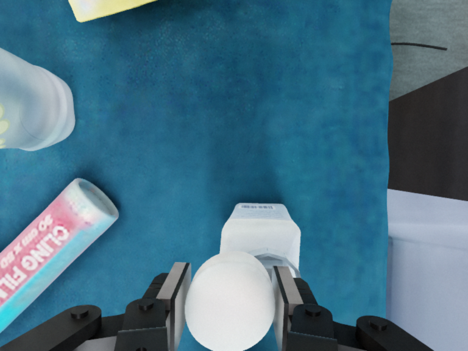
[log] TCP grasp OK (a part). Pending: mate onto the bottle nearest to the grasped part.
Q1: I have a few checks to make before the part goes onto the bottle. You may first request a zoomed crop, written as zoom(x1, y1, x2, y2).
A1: zoom(140, 121, 370, 351)
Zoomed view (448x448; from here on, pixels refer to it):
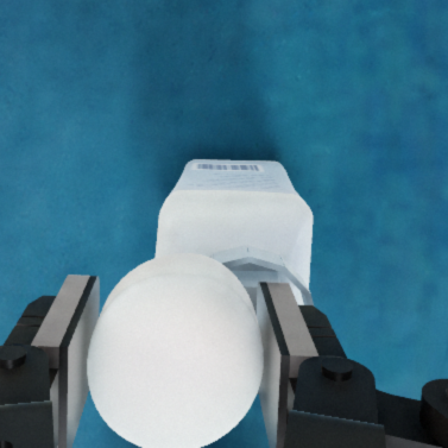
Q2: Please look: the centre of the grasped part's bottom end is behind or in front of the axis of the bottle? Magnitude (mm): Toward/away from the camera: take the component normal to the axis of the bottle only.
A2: In front, 1.2 mm
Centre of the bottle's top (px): [247, 327]
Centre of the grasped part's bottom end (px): [177, 334]
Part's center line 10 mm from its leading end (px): [175, 352]
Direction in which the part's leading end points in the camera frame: [0.02, -0.01, 1.00]
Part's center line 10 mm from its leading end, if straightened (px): [175, 352]
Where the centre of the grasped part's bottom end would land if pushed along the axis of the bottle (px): [178, 324]
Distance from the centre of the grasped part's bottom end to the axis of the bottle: 15.8 mm
